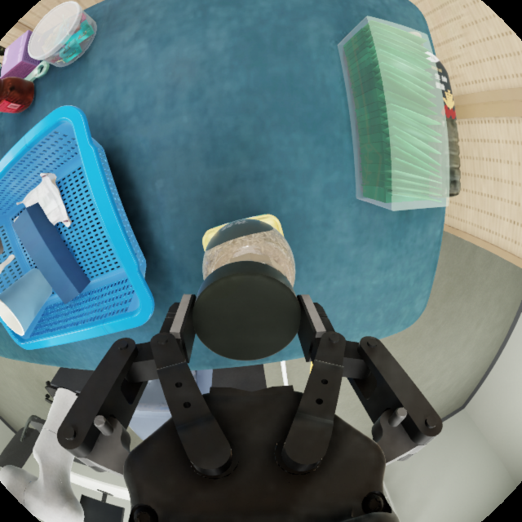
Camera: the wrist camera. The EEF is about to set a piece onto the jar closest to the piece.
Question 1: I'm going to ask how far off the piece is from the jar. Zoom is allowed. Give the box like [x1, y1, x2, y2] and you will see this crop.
[170, 190, 350, 370]
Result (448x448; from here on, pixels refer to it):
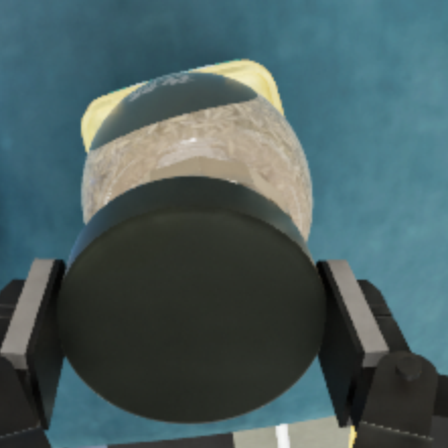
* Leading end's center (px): [190, 286]
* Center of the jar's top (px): [206, 266]
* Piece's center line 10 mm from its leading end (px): [191, 309]
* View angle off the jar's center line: 31 degrees
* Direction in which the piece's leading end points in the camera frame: [-0.08, -0.39, 0.92]
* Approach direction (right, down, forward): [-0.10, -0.37, 0.92]
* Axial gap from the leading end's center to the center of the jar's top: 17.8 mm
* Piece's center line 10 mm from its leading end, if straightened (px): [192, 309]
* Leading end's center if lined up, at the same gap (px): [211, 301]
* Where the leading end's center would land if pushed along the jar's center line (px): [187, 252]

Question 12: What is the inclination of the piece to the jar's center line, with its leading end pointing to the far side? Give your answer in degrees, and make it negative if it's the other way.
-1

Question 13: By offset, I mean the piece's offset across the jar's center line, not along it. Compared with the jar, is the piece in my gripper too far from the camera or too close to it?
It's too close to the camera.

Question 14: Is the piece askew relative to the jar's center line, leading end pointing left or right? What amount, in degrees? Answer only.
Right, 1 degree

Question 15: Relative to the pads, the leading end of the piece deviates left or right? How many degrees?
0 degrees

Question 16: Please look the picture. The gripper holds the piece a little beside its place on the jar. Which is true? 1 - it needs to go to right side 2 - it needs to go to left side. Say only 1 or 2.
1

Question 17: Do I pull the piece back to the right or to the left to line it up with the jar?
right
